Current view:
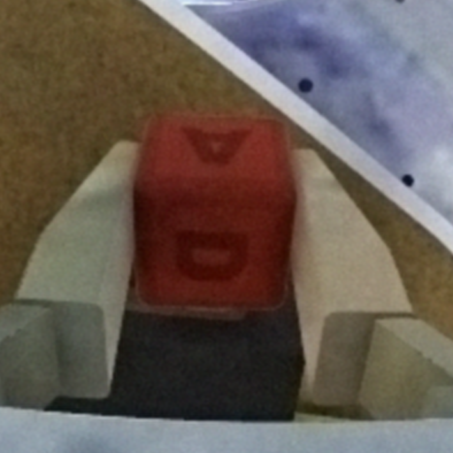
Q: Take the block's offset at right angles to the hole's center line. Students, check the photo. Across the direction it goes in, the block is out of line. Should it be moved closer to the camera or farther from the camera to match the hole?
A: Farther
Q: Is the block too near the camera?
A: Yes
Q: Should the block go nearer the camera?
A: No
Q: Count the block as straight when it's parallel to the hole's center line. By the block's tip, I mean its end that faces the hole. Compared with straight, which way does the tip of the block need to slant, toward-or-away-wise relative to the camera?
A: Toward the camera
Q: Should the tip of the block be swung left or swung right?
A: It should be swung left.
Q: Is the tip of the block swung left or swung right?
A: It's swung right.
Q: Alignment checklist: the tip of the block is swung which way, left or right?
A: right
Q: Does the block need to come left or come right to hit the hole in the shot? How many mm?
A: Left, 12 mm
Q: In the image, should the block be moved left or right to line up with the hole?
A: Left
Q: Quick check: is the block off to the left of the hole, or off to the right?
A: It's off to the right.
